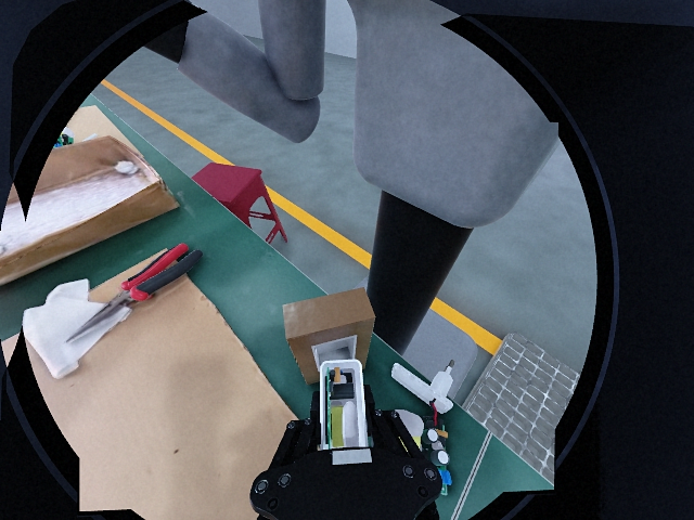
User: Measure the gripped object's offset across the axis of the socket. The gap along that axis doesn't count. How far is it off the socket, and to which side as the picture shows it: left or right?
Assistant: 2 mm to the right

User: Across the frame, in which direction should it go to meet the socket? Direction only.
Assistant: left

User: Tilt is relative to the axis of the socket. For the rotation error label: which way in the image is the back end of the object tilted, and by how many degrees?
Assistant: Left, 12°

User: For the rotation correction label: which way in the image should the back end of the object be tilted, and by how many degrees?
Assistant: Right, 12°

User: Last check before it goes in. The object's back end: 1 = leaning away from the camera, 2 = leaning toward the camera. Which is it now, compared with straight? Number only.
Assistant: 1

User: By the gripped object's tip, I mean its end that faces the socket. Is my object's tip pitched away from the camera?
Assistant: No.

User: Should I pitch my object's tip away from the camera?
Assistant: Yes.
